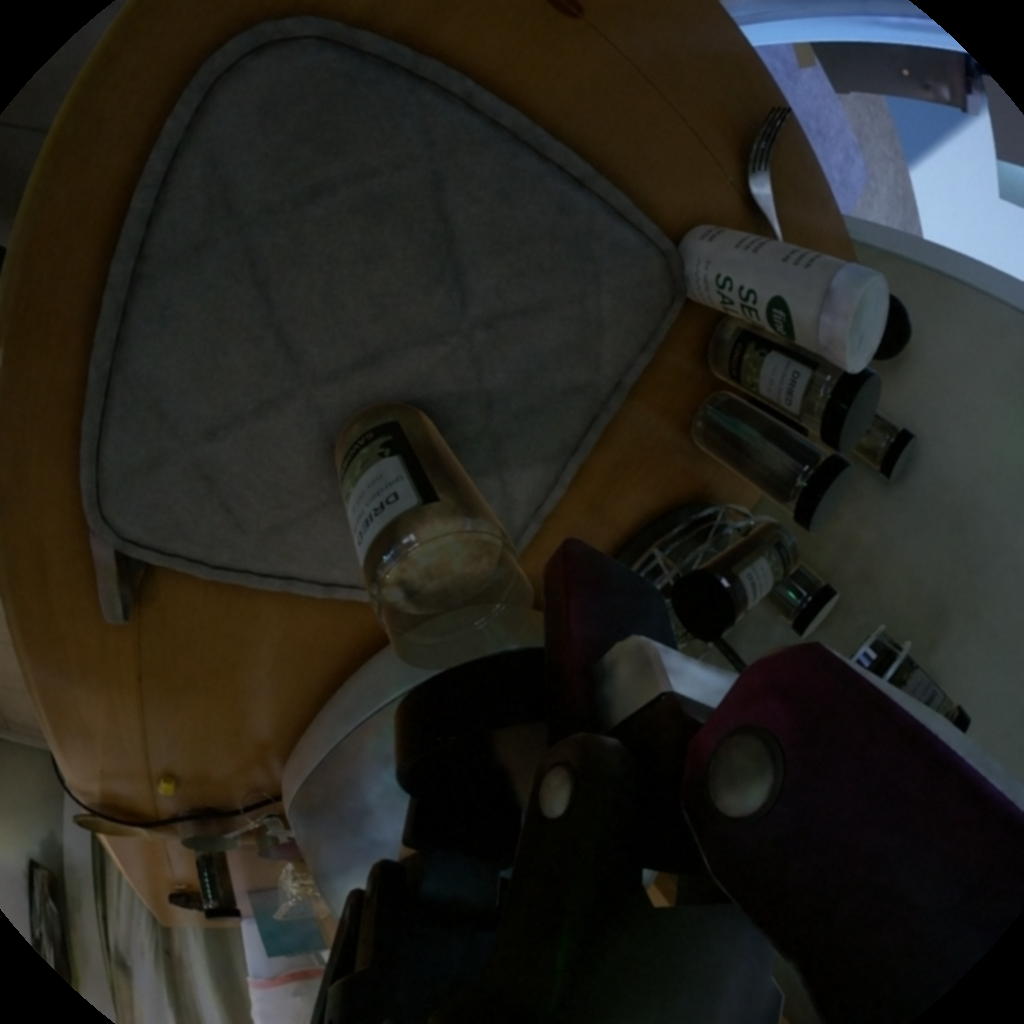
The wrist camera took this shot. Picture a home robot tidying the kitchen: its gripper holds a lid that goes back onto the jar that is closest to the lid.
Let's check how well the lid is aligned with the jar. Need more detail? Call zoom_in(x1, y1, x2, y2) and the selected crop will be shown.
zoom_in(270, 440, 760, 930)
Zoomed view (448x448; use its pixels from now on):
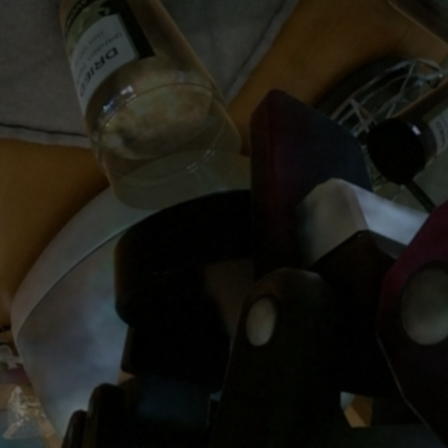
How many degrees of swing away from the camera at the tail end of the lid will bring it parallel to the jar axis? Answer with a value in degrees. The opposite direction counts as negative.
5
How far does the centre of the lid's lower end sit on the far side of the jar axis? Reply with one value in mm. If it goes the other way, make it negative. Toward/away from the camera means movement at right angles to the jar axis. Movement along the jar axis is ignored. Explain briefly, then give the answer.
Leading end at (228, 254), jar at (178, 167)
Gap along the axis ≈ 31.2 mm
Pushed straight on, it lands at (170, 143)
Its miss has a component of 25.7 px toward the camera
Scale that way ≈ 2.49 px/mm
Offset = 25.7 / 2.49 = 10.3 mm
=> -10.3
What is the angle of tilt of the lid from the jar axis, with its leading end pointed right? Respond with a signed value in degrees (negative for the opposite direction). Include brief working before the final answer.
Leading end at (228, 254)
10 mm back along its center line: (237, 301)
If it were straight, that would be at (252, 297)
The difference has a component of 15.3 px left
At about 5.57 px/mm, that's 15.3 / 5.57 = 2.7 mm
Its tail end leans asin(2.7 / 10) = 16° that way, so its leading end points right
=> 16
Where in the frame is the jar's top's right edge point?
(241, 136)
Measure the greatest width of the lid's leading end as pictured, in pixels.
227 px
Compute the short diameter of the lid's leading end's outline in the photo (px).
101 px
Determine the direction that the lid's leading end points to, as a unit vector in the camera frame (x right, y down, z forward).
[-0.15, -0.60, 0.79]
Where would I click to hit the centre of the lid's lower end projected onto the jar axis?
(233, 271)
